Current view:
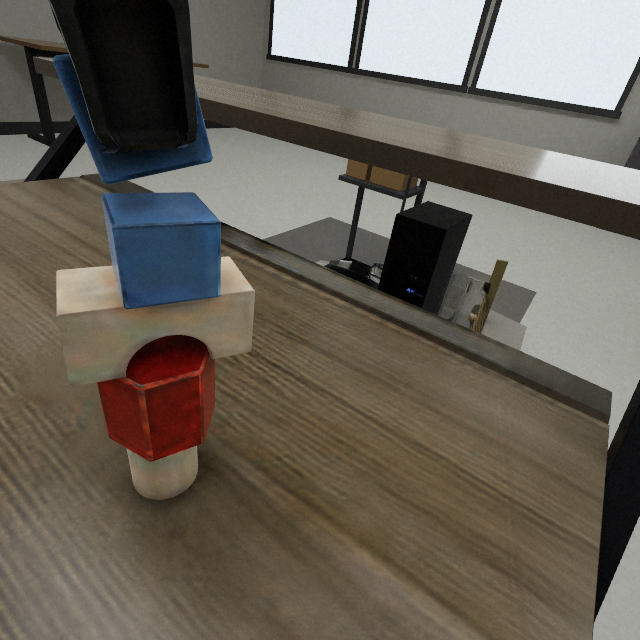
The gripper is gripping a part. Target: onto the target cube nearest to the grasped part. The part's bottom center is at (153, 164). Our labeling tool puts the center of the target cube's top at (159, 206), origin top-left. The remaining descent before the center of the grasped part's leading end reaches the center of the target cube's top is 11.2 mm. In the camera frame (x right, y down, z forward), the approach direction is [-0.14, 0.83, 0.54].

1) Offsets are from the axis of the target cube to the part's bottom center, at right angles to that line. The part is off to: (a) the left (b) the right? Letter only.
a
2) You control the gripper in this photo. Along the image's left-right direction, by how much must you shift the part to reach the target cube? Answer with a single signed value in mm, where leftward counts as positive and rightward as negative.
-0.6 mm
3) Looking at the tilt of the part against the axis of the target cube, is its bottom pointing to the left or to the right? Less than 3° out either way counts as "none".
Right
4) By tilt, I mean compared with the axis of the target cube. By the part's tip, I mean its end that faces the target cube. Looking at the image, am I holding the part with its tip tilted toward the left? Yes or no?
No
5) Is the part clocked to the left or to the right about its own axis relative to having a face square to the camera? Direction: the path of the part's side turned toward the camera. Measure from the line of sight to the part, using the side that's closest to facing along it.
Right
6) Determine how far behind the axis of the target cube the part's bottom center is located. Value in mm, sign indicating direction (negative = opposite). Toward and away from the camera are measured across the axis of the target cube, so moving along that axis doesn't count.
5.7
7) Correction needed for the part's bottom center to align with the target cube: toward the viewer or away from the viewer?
Toward
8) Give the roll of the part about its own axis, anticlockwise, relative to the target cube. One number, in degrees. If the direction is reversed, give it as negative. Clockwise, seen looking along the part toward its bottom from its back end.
-2
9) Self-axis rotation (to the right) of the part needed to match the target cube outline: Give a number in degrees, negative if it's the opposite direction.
2
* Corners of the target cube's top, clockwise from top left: (100, 192), (196, 191), (222, 221), (111, 226)
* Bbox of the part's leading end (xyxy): [98, 146, 215, 186]
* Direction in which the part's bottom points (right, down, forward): [0.10, 0.81, 0.58]
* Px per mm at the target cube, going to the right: 3.5
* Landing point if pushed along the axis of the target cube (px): (156, 200)
